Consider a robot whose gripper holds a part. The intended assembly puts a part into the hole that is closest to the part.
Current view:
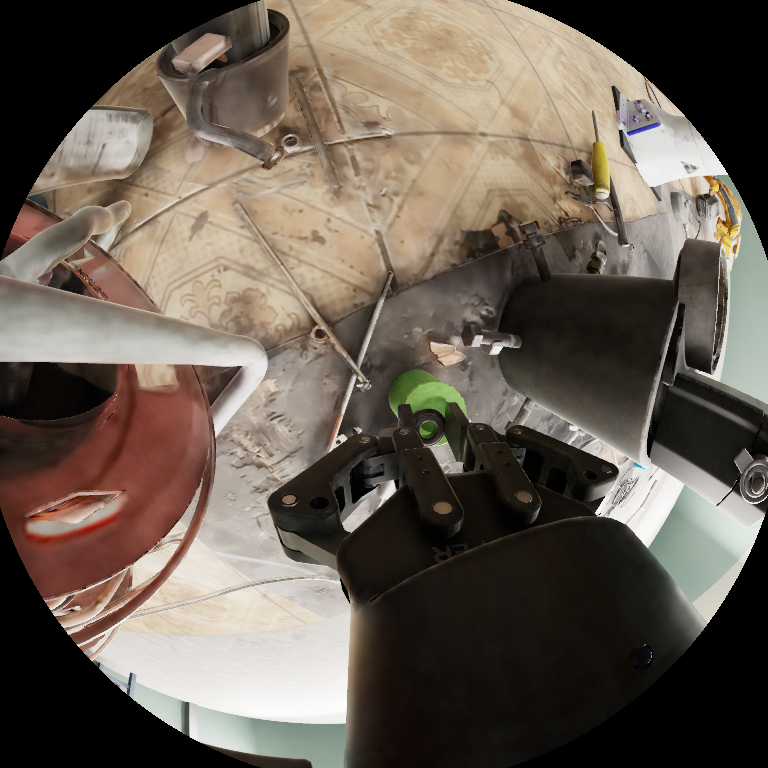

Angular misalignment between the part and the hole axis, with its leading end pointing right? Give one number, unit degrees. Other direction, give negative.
-3
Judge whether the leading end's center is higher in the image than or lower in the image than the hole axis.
lower
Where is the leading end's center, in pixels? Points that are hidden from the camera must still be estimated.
(425, 426)
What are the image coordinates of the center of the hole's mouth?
(434, 414)
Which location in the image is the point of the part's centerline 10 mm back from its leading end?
(428, 430)
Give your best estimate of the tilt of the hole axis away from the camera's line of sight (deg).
11
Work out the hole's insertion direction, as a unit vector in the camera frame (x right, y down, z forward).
[0.02, -0.01, 1.00]
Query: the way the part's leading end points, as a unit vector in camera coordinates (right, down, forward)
[-0.02, -0.07, 1.00]
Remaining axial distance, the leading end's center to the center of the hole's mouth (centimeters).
Can't tell exactly when looking along the axis: about 0.7 to 2.7 cm. A side view would settle it.
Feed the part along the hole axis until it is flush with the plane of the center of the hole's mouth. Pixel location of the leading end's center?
(423, 423)
